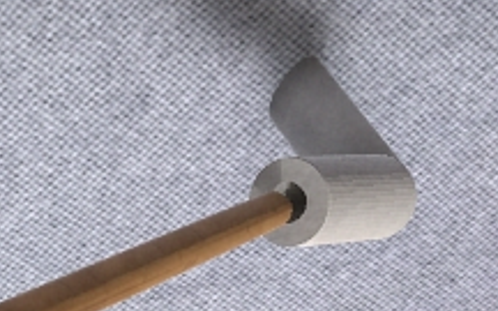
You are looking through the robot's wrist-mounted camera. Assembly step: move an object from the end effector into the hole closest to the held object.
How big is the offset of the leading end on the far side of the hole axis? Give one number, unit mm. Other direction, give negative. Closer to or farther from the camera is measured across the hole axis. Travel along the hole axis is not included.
0.3
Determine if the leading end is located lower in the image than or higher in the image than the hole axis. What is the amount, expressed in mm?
1.0 mm lower
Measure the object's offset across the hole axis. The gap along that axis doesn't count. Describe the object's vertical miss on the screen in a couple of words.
Too far down
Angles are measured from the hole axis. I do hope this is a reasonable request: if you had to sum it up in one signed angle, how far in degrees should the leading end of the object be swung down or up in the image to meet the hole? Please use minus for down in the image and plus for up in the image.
-8°
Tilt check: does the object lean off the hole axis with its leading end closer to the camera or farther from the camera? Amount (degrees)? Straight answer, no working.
9 degrees farther
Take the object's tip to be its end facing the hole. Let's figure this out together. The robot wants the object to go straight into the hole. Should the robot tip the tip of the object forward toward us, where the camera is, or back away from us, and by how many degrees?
Forward toward us, 9 degrees.
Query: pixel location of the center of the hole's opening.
(287, 202)
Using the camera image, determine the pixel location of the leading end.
(275, 208)
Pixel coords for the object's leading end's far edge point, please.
(257, 210)
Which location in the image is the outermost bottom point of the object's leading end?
(277, 226)
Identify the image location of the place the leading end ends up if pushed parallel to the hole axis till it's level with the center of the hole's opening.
(286, 208)
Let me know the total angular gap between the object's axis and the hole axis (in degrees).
12
